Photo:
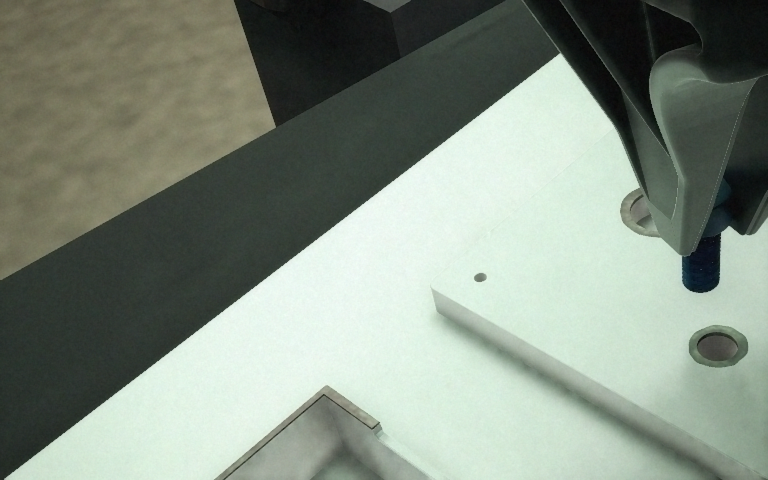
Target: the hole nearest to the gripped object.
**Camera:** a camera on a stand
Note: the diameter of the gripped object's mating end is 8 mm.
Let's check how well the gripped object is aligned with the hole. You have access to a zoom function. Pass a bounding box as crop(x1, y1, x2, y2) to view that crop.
crop(588, 200, 768, 380)
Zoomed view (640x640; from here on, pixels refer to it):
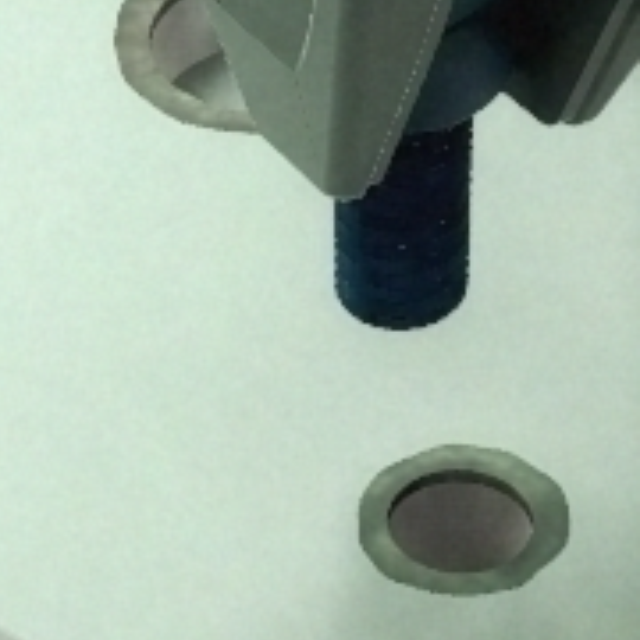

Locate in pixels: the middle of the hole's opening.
[459, 521]

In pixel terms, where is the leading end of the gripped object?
[401, 286]

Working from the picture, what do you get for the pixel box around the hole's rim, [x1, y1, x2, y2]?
[386, 470, 532, 573]

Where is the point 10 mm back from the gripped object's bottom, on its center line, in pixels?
[402, 177]

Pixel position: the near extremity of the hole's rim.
[460, 574]

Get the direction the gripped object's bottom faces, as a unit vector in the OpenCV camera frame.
[0.19, 0.69, 0.70]

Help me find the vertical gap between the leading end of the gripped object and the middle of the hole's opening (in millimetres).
14.3 mm

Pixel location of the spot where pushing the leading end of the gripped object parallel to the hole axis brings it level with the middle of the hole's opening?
[405, 442]

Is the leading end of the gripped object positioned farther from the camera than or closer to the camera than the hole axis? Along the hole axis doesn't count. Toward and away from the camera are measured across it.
farther

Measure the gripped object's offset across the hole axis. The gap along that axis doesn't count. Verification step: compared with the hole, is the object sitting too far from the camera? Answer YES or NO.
YES

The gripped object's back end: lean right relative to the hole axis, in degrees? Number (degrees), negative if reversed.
1

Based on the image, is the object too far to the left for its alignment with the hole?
Yes

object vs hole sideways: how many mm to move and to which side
3.2 mm, right

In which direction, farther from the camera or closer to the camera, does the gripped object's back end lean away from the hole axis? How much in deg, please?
closer, 4 deg

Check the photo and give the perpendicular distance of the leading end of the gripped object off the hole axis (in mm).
7.6 mm
